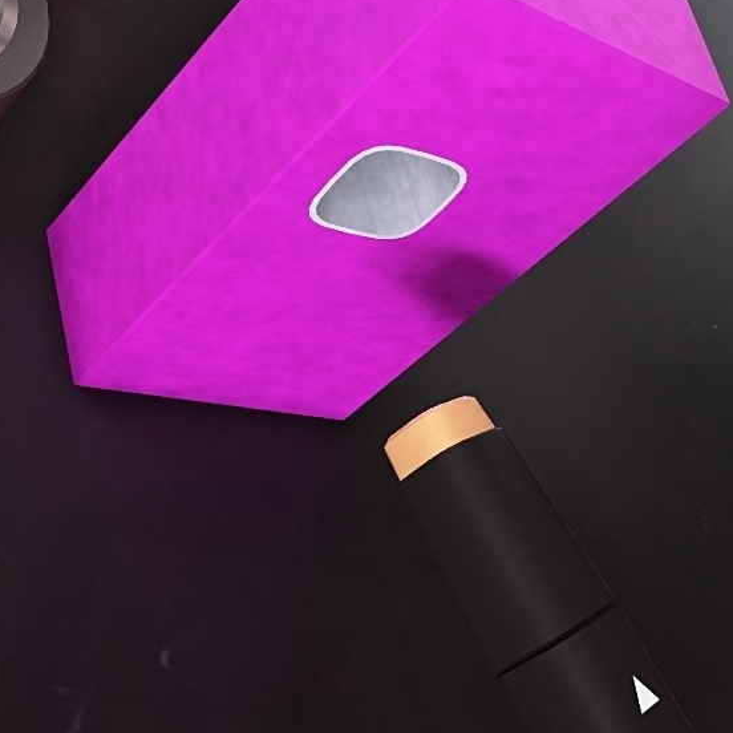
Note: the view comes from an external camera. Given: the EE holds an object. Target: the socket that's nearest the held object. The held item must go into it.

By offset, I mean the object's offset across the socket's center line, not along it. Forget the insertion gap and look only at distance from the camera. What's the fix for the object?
Move it away from the camera.
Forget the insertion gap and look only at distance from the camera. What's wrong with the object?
Too close to the camera.
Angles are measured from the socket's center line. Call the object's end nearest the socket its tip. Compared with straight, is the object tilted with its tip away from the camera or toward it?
It's tilted with its tip toward the camera.
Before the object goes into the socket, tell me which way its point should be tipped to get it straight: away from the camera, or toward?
Away
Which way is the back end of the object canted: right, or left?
It's canted right.
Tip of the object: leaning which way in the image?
Left
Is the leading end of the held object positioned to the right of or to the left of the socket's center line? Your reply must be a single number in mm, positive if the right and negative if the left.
-3.1
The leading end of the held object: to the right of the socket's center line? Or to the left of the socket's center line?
left
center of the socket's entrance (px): (388,194)
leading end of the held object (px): (427,418)
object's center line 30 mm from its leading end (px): (555,638)
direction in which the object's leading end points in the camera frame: [-0.51, -0.86, 0.04]
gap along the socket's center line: 33.7 mm
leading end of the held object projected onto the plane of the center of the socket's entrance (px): (361,186)
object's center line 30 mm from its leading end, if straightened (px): (495,656)
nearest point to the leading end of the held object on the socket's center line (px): (455,422)
